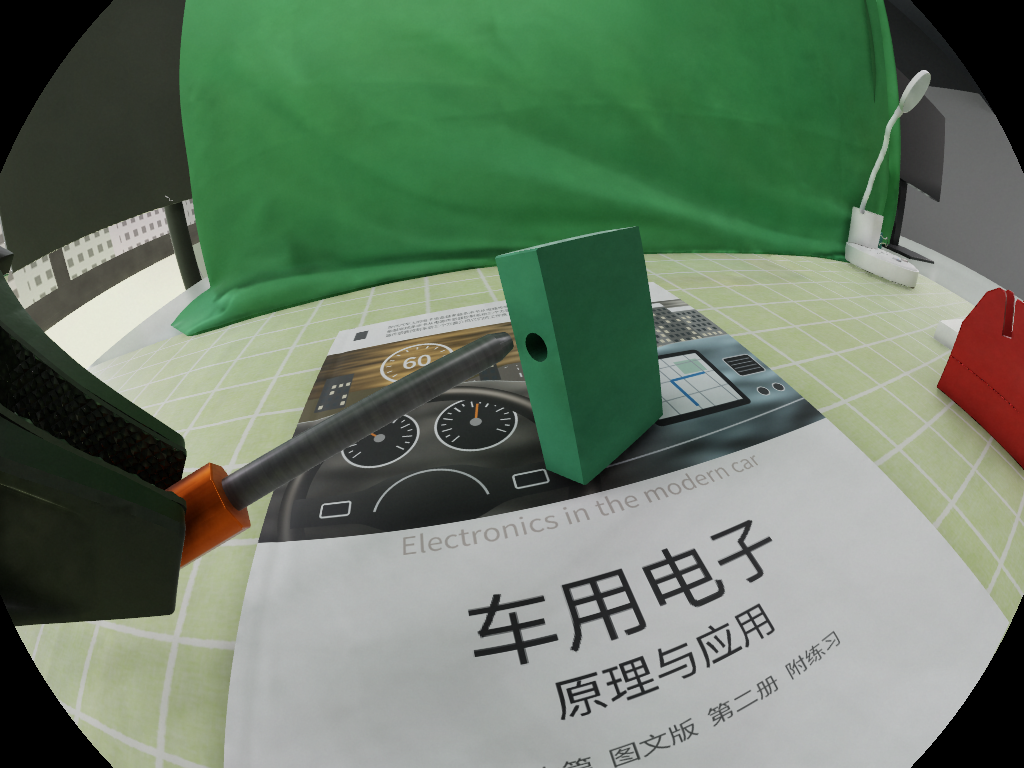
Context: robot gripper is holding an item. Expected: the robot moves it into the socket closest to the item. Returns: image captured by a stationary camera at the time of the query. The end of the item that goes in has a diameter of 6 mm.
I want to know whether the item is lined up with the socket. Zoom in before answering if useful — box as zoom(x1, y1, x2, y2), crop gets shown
zoom(350, 220, 570, 440)
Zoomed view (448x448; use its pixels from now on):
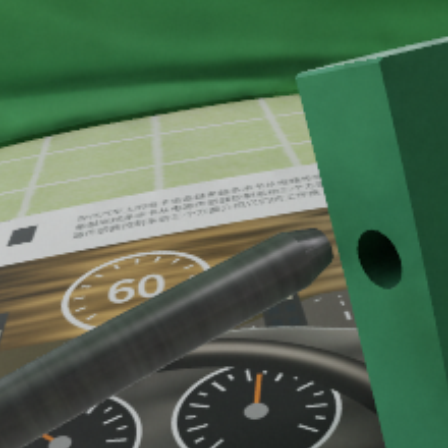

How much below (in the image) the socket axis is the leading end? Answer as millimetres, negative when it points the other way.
-3.9

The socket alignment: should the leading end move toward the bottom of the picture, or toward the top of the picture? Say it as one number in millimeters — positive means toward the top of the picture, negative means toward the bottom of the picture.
-3.9
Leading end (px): (320, 246)
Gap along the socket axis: 7.0 mm

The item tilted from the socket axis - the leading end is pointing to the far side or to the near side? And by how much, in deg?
4° to the near side
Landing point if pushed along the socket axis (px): (369, 223)
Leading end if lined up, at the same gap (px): (330, 283)
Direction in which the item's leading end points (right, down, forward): [0.76, -0.45, 0.47]

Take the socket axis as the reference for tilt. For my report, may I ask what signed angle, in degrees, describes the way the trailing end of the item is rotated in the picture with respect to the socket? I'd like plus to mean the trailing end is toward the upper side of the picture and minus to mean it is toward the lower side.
-3°
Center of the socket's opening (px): (379, 259)
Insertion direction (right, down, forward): [0.74, -0.40, 0.54]
